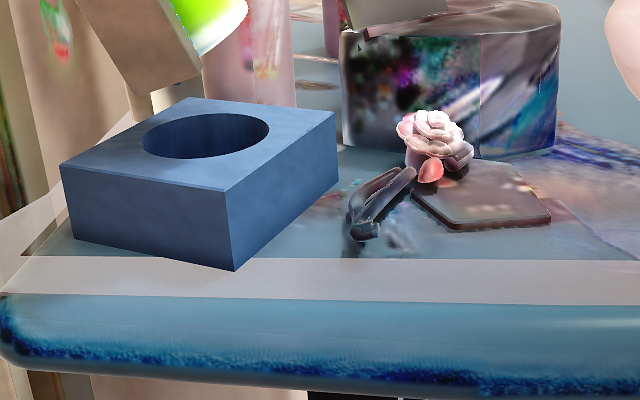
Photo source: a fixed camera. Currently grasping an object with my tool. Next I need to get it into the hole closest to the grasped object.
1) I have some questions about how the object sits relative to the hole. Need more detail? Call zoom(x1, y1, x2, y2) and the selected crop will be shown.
zoom(40, 0, 290, 250)
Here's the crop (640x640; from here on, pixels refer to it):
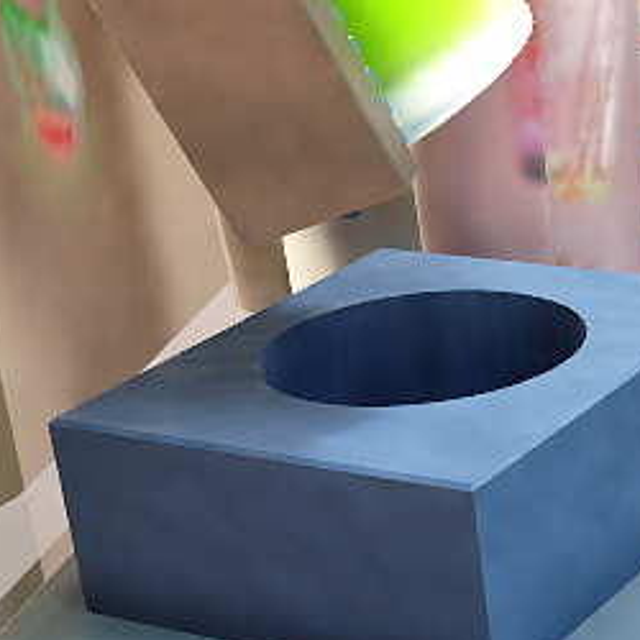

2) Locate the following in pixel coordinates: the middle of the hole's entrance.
[422, 344]

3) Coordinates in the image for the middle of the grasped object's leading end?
[400, 106]

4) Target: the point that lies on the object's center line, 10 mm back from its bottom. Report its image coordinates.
[354, 39]

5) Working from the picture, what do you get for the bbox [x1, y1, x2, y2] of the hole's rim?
[256, 290, 586, 406]

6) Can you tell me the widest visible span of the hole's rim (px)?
332 px

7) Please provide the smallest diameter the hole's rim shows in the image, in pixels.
111 px

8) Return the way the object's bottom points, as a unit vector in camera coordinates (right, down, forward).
[0.50, 0.74, 0.46]

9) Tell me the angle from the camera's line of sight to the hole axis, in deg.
71°

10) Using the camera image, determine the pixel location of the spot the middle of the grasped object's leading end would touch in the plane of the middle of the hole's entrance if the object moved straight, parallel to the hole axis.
[430, 343]

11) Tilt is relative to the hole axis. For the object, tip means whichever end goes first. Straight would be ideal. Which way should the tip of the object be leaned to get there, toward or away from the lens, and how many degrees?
Toward the lens, 2°

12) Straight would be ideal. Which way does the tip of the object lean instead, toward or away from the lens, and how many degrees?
Away from the lens, 2°

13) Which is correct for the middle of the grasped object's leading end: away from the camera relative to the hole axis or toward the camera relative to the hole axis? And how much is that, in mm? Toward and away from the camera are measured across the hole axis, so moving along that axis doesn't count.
toward, 0.2 mm

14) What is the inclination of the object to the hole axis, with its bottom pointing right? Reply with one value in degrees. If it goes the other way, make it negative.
+27
